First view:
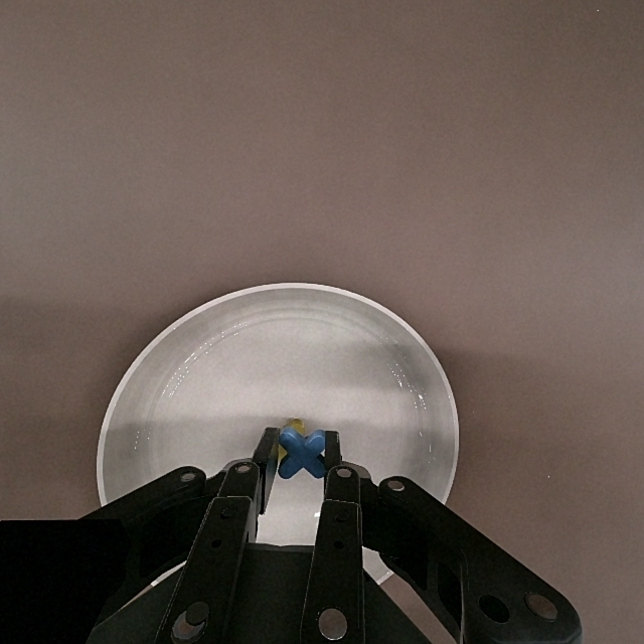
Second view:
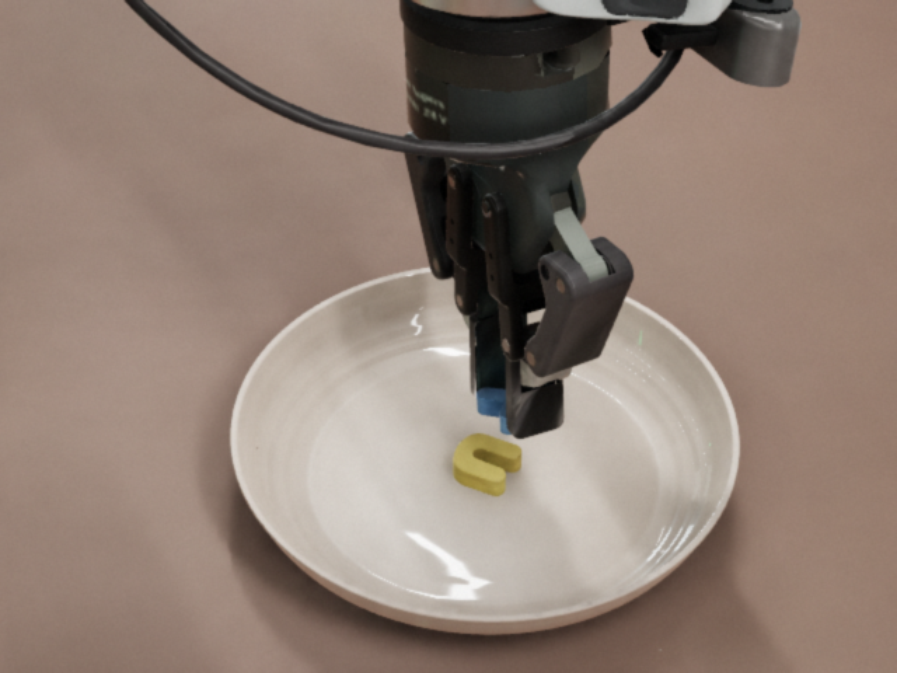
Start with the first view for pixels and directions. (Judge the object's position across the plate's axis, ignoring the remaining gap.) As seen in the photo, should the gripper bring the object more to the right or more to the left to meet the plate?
It should bring it more to the left.

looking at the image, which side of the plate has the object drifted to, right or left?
right

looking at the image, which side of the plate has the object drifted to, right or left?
right

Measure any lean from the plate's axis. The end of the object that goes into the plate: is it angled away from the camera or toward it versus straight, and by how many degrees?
Away from the camera, 3°

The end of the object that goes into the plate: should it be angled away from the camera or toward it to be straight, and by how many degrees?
Toward the camera, 3°

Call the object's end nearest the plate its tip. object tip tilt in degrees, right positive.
10

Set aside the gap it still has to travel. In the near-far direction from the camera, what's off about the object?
It's too near the camera.

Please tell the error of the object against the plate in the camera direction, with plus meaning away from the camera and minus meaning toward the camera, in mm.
-11.1 mm

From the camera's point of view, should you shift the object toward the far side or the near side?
The far side
